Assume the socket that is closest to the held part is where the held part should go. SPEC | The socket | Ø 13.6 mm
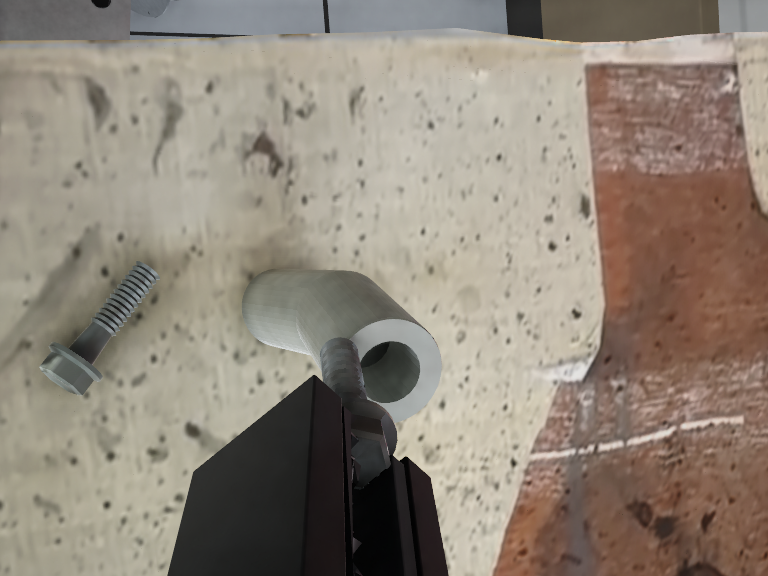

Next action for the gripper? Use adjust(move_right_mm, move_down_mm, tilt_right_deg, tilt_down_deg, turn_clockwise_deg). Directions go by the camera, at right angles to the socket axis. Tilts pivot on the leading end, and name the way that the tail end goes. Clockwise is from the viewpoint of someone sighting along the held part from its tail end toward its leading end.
adjust(11.1, 5.6, 9, -9, 0)

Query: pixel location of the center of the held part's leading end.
[339, 354]

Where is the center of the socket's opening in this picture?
[389, 372]

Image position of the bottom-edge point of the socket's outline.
[389, 403]

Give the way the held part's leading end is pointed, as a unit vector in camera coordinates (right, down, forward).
[-0.12, -0.40, 0.91]

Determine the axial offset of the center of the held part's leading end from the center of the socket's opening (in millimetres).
2 mm

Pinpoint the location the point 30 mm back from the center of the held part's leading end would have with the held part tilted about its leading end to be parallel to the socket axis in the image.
[379, 410]

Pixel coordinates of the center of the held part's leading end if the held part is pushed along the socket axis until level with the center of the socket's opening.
[337, 351]

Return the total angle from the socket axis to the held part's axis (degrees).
12.9°
